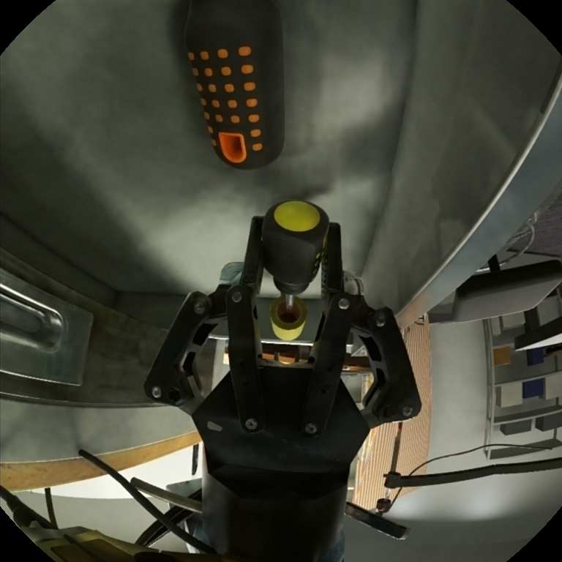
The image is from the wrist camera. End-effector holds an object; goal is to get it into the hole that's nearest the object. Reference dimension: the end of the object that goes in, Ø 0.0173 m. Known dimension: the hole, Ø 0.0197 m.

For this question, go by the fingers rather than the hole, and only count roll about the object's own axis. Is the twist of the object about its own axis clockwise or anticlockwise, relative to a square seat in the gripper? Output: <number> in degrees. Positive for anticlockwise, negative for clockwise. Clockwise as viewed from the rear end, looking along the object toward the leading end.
-5

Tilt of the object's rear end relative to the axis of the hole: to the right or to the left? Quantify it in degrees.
0 degrees

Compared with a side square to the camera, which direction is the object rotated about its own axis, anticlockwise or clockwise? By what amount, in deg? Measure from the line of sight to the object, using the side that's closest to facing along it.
clockwise, 4 degrees

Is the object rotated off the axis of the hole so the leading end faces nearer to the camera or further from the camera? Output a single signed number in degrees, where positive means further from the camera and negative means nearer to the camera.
-10

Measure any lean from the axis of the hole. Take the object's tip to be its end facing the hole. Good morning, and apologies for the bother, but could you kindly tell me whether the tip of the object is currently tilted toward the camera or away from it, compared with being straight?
Toward
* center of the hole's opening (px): [288, 311]
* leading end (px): [289, 308]
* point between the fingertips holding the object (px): [296, 227]
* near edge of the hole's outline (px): [287, 323]
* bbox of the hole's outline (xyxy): [277, 301, 300, 323]
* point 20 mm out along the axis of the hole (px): [289, 305]
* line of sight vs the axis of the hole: 16 degrees
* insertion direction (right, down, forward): [0.01, 0.39, 0.92]
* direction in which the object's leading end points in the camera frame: [-0.01, 0.53, 0.85]
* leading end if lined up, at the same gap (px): [289, 307]
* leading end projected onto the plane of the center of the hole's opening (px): [288, 312]
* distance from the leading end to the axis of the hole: 0 mm
